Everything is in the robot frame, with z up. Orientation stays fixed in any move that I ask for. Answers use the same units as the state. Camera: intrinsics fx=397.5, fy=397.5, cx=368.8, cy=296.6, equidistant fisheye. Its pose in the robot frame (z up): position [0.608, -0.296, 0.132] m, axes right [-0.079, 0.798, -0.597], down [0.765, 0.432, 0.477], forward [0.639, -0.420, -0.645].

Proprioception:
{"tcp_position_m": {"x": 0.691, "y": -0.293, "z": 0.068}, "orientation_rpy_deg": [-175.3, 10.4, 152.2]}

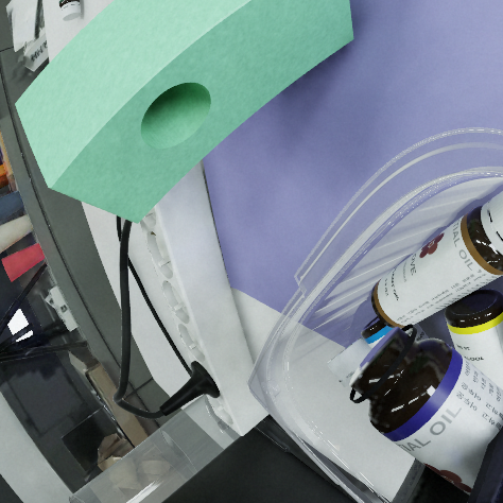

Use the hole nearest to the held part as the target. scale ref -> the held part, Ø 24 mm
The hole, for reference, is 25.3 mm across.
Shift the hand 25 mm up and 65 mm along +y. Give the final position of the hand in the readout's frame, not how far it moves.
{"x": 0.691, "y": -0.228, "z": 0.093}
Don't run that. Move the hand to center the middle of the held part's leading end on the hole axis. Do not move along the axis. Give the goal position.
{"x": 0.701, "y": -0.298, "z": 0.058}
